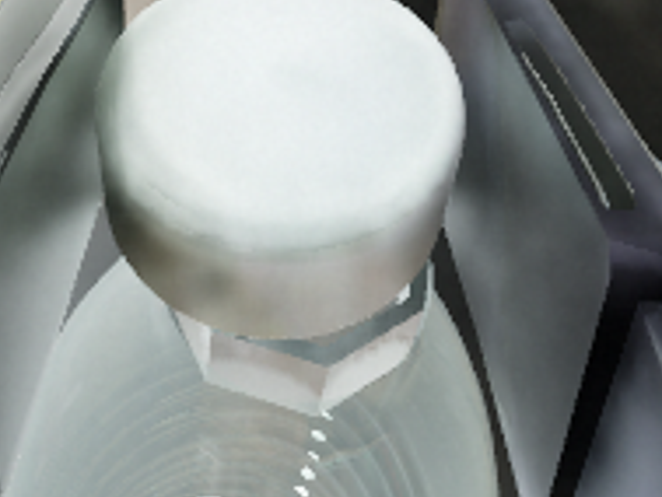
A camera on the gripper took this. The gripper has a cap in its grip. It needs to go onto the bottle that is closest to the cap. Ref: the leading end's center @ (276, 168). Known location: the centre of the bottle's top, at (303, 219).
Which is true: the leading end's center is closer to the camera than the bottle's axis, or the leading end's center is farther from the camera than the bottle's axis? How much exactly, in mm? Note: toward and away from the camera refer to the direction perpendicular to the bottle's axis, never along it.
2.1 mm farther
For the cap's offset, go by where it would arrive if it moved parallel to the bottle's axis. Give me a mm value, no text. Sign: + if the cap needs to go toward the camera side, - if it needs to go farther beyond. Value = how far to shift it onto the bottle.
2.1
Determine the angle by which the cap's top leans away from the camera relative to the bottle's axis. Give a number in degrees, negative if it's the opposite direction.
-1
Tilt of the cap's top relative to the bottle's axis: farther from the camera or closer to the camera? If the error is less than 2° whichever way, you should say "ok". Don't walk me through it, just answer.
ok
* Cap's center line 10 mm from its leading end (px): (280, 90)
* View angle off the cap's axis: 36°
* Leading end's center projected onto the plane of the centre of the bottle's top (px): (272, 192)
